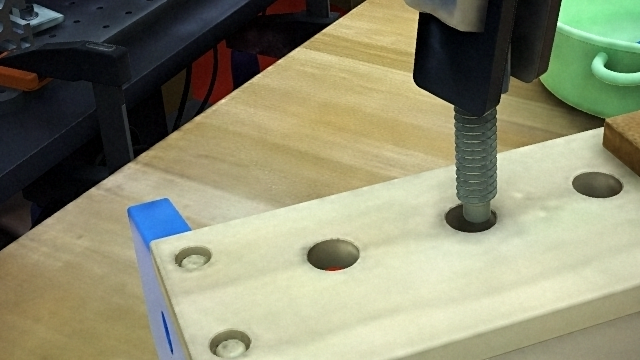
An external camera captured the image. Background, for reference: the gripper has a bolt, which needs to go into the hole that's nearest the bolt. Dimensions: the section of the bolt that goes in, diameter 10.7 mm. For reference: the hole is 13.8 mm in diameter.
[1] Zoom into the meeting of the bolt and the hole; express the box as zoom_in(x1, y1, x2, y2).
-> zoom_in(380, 100, 590, 310)
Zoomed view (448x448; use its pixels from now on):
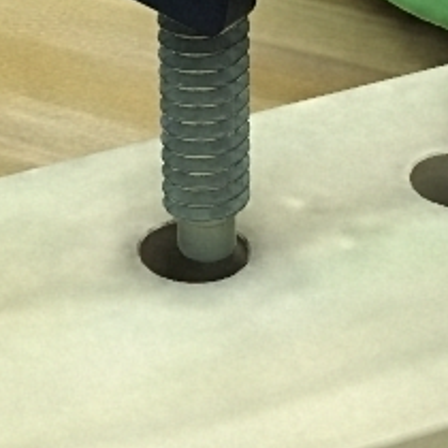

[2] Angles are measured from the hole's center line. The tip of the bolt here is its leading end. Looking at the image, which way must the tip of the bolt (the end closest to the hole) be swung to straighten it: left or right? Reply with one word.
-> left

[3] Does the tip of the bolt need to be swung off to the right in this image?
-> No.

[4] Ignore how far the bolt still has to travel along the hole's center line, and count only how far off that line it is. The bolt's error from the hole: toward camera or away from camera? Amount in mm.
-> Toward camera, 0.9 mm.

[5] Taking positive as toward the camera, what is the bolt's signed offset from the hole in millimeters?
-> +0.9 mm

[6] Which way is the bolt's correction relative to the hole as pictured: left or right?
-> Left

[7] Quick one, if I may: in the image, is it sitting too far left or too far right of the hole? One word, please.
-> right
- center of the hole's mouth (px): (193, 249)
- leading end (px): (207, 247)
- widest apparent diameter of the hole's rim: 109 px
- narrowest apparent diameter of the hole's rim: 62 px
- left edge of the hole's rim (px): (138, 248)
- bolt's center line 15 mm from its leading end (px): (205, 149)
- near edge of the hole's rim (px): (192, 281)
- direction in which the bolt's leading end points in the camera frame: [0.10, 0.84, 0.54]
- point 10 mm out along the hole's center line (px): (195, 185)
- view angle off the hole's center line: 55°
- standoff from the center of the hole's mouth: 1.1 mm
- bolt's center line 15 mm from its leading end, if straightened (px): (210, 149)
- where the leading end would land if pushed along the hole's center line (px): (206, 254)
